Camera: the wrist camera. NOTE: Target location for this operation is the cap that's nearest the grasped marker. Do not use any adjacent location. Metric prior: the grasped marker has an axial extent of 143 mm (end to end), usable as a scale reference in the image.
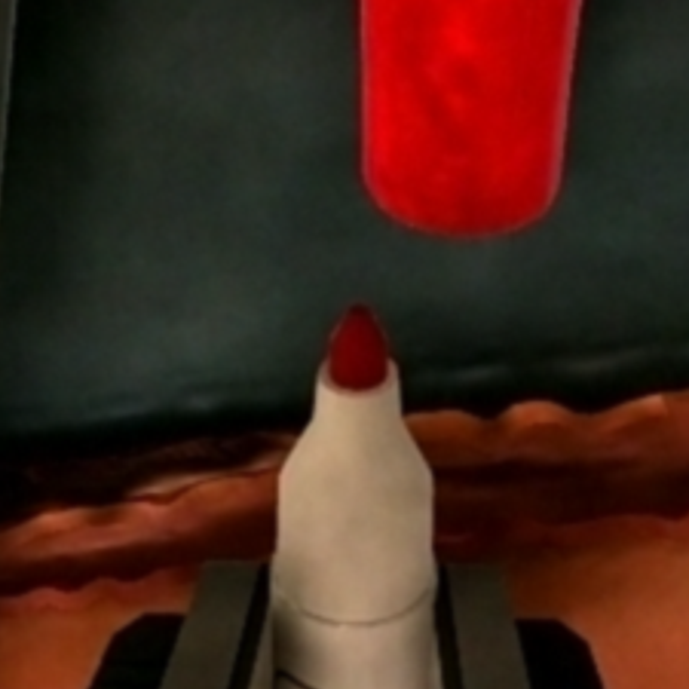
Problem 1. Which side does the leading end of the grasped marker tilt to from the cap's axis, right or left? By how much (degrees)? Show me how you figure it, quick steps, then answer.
Leading end at (359, 310)
30 mm back along its center line: (353, 601)
If it were straight, that would be at (356, 570)
The difference has a component of 1.1 px left
At about 11.48 px/mm, that's 1.1 / 11.48 = 0.1 mm
Its back end leans asin(0.1 / 30) = 0° that way
So: 0°

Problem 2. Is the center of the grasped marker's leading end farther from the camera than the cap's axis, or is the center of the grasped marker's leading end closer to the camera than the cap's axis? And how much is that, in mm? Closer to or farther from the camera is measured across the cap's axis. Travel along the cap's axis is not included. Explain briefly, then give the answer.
Leading end at (359, 310), cap at (461, 177)
Gap along the axis ≈ 11.0 mm
Pushed straight in, it lands at (361, 197)
Its miss has a component of 23.2 px closer to the camera
Scale that way ≈ 7.93 px/mm
Offset = 23.2 / 7.93 = 2.9 mm
So: Closer, 2.9 mm

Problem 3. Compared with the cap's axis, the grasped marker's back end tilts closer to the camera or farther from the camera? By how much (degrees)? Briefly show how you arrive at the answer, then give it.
Leading end at (359, 310)
30 mm back along its center line: (353, 601)
If it were straight, that would be at (356, 570)
The difference has a component of 32.5 px closer to the camera
At about 9.19 px/mm, that's 32.5 / 9.19 = 3.5 mm
Its back end leans asin(3.5 / 30) = 7° that way, so its leading end points farther from the camera
So: Closer, 7°
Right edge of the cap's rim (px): (547, 180)
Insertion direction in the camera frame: [0.02, -0.84, -0.54]
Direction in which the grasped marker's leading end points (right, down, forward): [0.03, -0.90, -0.44]
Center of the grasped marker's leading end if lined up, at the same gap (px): (455, 289)
